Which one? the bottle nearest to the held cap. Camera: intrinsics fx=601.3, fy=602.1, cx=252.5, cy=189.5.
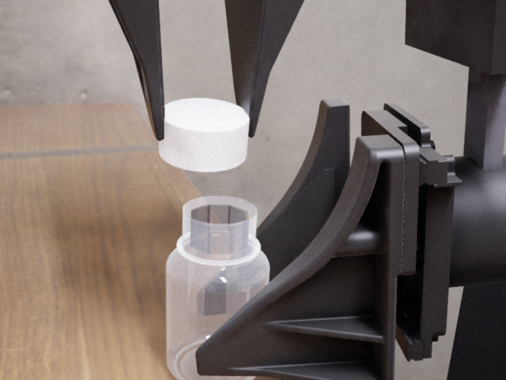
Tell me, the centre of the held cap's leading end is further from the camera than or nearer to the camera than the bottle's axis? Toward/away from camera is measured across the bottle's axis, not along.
further
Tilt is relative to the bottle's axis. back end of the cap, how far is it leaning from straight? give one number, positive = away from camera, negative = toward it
-8°
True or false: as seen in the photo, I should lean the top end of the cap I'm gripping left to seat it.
True
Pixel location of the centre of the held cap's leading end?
(202, 152)
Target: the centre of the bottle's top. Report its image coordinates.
(219, 214)
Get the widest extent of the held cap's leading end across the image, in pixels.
88 px
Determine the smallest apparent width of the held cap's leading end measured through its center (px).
37 px
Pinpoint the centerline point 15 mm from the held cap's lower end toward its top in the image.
(204, 119)
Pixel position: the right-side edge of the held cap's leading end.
(246, 155)
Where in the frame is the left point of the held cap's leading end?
(158, 150)
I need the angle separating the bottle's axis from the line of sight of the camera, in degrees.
67°
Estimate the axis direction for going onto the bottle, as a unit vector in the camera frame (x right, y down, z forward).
[-0.04, 0.94, 0.34]
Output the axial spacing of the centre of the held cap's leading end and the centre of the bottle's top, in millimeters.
25.2 mm
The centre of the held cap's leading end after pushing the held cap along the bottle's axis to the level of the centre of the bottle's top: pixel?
(202, 207)
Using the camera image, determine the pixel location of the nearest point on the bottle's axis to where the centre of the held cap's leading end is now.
(220, 158)
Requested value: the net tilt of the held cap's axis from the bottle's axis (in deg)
8°
